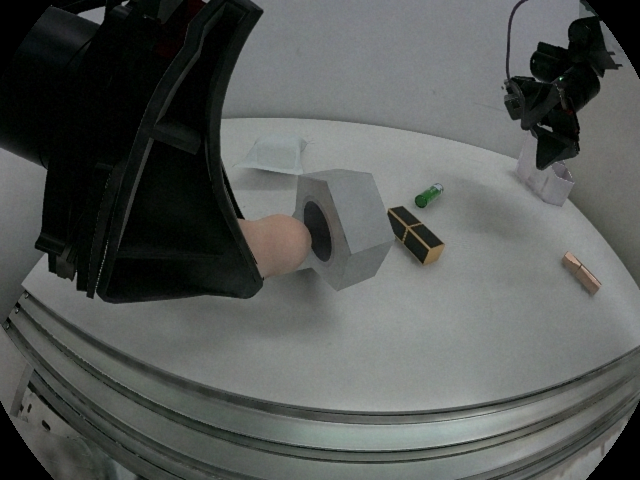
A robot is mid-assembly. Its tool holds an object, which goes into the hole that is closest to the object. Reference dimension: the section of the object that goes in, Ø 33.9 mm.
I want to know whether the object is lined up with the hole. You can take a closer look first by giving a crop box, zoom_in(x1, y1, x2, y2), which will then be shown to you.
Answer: zoom_in(220, 160, 340, 280)
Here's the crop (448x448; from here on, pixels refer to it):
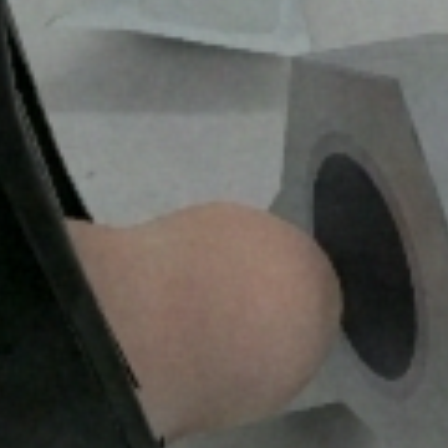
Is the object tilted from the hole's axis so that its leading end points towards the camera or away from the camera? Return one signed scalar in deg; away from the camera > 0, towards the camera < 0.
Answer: 0
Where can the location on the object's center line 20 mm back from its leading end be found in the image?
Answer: [217, 315]
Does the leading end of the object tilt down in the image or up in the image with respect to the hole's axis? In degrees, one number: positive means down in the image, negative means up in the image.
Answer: 1
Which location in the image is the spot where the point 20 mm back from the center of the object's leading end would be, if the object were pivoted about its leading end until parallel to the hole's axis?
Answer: [217, 316]
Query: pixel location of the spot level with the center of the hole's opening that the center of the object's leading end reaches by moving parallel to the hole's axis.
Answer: [358, 276]
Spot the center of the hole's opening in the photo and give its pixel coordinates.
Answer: [359, 268]
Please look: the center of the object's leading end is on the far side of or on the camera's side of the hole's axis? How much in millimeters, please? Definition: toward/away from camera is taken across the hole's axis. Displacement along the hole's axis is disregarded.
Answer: 1.4 mm to the far side
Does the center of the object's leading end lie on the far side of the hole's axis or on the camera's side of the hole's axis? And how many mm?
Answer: 1.4 mm to the far side
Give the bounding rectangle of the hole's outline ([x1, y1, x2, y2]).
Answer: [312, 153, 416, 380]
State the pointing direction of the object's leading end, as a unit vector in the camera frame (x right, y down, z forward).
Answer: [0.90, -0.25, 0.37]
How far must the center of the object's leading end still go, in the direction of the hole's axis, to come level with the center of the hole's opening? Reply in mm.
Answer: 3.8 mm
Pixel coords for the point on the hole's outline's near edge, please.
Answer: [406, 254]
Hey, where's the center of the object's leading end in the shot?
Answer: [337, 283]
